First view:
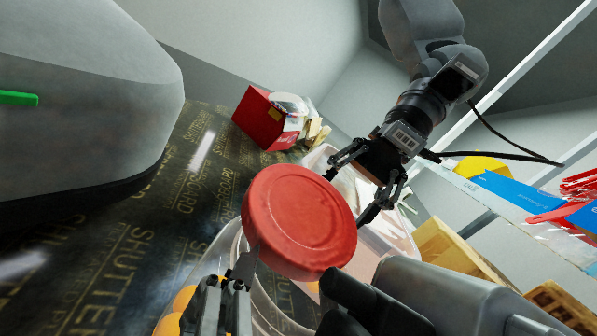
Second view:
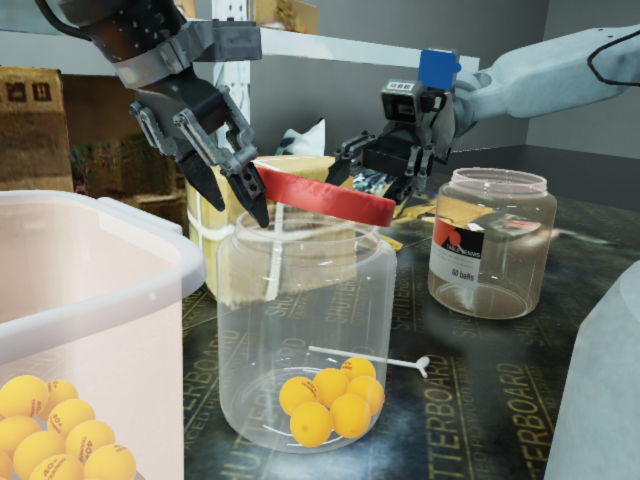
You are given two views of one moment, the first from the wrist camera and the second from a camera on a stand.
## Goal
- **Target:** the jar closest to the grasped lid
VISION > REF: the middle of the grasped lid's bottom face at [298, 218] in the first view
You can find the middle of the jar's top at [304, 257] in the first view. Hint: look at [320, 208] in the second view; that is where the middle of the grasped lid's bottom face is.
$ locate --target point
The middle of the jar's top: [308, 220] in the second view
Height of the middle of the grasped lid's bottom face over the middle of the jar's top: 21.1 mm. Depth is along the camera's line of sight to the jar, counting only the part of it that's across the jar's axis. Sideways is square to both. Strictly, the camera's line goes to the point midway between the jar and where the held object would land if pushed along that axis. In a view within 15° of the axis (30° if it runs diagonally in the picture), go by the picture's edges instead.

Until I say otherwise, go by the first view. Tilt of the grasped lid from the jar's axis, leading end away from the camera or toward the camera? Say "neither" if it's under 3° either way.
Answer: away
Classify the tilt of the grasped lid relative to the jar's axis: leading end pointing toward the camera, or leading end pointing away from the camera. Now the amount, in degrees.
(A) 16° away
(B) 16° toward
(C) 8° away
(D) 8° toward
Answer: A
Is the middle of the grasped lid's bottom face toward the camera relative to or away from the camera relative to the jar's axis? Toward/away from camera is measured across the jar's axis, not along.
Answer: away
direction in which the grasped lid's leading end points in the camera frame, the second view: [-0.24, 0.96, 0.12]
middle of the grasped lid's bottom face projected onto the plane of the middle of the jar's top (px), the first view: [287, 230]
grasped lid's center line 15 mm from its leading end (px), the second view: [324, 192]
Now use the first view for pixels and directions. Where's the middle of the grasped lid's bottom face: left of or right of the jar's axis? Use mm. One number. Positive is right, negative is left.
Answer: -33.1
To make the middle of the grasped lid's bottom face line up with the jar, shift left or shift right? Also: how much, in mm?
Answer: 33.1 mm right
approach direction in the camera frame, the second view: [-0.04, 0.95, 0.31]
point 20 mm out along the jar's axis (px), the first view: [316, 246]
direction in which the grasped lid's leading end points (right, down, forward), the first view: [-0.46, 0.67, 0.58]
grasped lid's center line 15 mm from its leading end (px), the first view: [304, 210]
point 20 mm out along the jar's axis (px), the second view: [308, 200]
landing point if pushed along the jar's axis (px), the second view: [319, 231]
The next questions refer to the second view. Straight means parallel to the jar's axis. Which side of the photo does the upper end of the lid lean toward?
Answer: The right.
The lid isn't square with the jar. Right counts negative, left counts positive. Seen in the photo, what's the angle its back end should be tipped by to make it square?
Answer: 12°
